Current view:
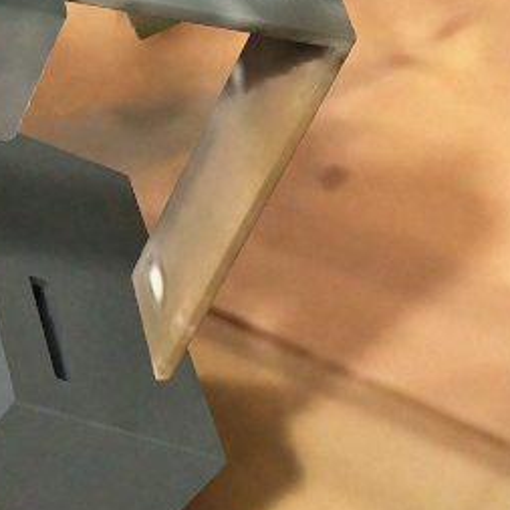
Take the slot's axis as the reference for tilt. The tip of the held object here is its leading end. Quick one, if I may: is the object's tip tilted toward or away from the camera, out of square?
Away
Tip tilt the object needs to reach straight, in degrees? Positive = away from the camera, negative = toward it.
-14.7°
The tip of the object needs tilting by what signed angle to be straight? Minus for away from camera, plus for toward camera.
+14.7°
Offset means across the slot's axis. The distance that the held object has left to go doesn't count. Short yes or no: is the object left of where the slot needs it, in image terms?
No
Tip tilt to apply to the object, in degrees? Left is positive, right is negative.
+8.5°
